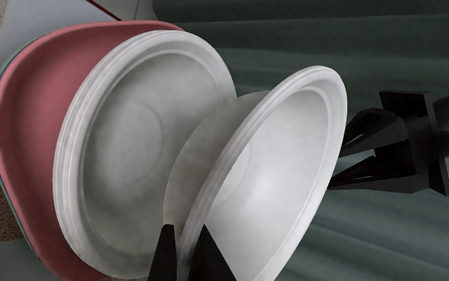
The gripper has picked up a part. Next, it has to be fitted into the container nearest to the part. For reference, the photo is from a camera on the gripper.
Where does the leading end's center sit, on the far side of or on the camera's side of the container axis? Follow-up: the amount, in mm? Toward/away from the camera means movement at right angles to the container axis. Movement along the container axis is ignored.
12 mm to the far side

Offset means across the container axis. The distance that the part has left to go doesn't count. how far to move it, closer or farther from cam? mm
closer, 12 mm

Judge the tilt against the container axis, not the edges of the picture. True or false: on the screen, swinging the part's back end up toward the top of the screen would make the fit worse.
False

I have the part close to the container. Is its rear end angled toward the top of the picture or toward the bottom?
Bottom

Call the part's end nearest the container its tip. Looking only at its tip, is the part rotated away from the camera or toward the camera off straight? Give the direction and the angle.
Away from the camera, 5°

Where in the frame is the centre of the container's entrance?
[184, 157]

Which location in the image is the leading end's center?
[220, 170]

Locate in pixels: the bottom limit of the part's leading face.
[191, 229]

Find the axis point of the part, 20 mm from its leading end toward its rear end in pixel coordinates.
[247, 185]

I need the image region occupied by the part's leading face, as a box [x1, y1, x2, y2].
[166, 106, 259, 229]

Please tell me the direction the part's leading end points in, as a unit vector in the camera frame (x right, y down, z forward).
[-0.74, -0.36, 0.56]

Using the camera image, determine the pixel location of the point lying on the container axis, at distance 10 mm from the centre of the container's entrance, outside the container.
[198, 161]

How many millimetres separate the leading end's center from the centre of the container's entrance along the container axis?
18 mm

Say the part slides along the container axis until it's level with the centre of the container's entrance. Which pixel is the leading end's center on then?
[195, 163]

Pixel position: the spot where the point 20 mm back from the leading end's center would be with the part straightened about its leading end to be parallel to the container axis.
[251, 178]
